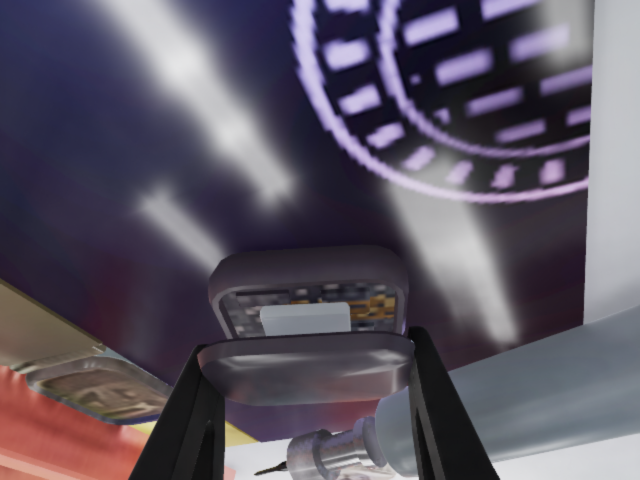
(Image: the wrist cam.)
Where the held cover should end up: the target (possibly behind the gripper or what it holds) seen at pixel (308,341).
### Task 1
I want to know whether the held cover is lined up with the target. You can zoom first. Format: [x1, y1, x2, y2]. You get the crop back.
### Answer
[140, 150, 470, 480]
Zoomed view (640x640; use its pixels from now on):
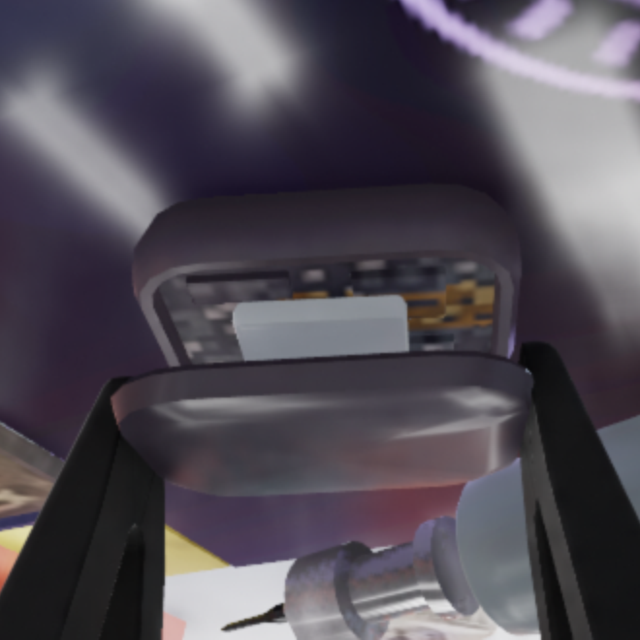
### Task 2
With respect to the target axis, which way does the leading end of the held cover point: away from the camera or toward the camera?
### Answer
toward
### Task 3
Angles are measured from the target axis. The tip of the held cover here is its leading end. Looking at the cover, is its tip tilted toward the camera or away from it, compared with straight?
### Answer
toward
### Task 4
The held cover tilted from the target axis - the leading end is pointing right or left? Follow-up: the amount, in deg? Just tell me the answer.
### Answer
left, 1°
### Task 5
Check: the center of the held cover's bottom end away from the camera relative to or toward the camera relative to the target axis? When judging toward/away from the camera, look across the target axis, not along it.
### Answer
toward
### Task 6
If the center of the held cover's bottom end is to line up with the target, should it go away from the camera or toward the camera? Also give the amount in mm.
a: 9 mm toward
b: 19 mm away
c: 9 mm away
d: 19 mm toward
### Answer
c
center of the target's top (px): (327, 371)
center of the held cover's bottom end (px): (329, 416)
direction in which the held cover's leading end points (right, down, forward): [-0.03, -0.85, 0.53]
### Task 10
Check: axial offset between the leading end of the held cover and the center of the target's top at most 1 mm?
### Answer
no
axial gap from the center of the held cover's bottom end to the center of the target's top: 10 mm
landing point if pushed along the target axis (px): (329, 336)
